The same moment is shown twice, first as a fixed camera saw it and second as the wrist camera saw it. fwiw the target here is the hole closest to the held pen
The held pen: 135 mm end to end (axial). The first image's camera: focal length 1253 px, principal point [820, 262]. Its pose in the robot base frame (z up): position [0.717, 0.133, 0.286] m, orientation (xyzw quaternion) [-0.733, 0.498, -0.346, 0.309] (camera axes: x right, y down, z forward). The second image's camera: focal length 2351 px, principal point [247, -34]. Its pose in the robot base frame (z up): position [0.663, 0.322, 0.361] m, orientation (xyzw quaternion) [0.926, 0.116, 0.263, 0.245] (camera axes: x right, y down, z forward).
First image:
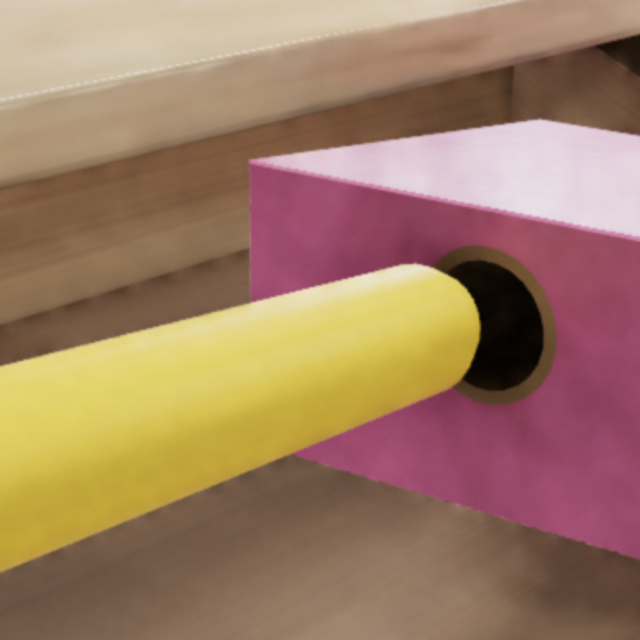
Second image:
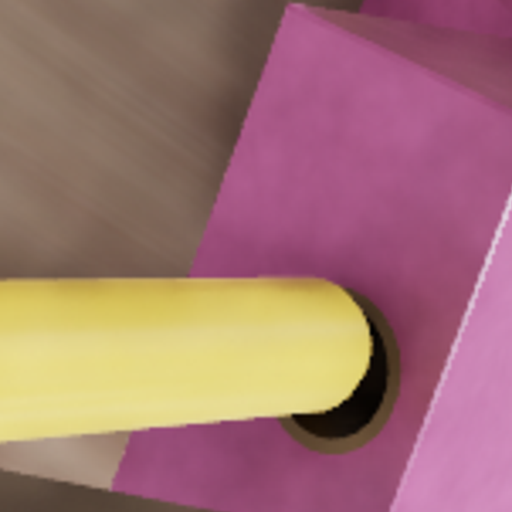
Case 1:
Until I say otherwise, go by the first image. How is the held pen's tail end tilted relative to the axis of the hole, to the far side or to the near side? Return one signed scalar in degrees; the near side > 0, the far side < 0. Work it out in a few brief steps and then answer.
If it were straight, the held pen would be seen about 42° from end-on
It's seen about 41° from end-on
Its tail end leans 42 - 41 = 1° to the near side, so its leading end points to the far side
Answer: 1
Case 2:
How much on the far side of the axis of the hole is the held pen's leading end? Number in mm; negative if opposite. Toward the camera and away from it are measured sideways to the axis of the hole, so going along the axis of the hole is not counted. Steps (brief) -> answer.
The first image: leading end at [437, 322], hole at [485, 326]
The second image: leading end at [327, 344], hole at [330, 369]
Let g be the gap along the axis, d the offset away from the first image's camera, and s the offset downward in the first image
s ≈ -2.3 mm
In the first image it looks 4.7 mm out along the axis: 0.64 g + 0.77 d + 0.01 s = 4.7
In the second image it looks -2.8 mm across the axis (down is positive): -1.0 d - 0.03 s = -2.8
Solving: g = 3.9 mm, d = 2.9 mm
Answer: 2.9
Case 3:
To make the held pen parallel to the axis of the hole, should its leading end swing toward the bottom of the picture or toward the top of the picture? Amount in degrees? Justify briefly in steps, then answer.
Leading end at [437, 322]
30 mm back along its center line: [220, 394]
If it were straight, that would be at [219, 397]
The difference has a component of 3.3 px toward the top of the picture
At about 11.12 px/mm, that's 3.3 / 11.12 = 0.3 mm
Its tail end leans asin(0.3 / 30) = 1° that way, so its leading end points toward the bottom of the picture
Answer: Up, 1°
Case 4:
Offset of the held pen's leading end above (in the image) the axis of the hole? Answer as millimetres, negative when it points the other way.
2.3
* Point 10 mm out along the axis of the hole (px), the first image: [427, 348]
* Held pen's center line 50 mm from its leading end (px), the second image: [36, 363]
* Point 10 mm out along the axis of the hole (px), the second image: [280, 372]
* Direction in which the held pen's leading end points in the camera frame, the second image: [0.58, 0.09, 0.81]
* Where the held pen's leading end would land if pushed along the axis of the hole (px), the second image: [346, 343]
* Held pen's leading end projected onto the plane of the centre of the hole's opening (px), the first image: [460, 314]
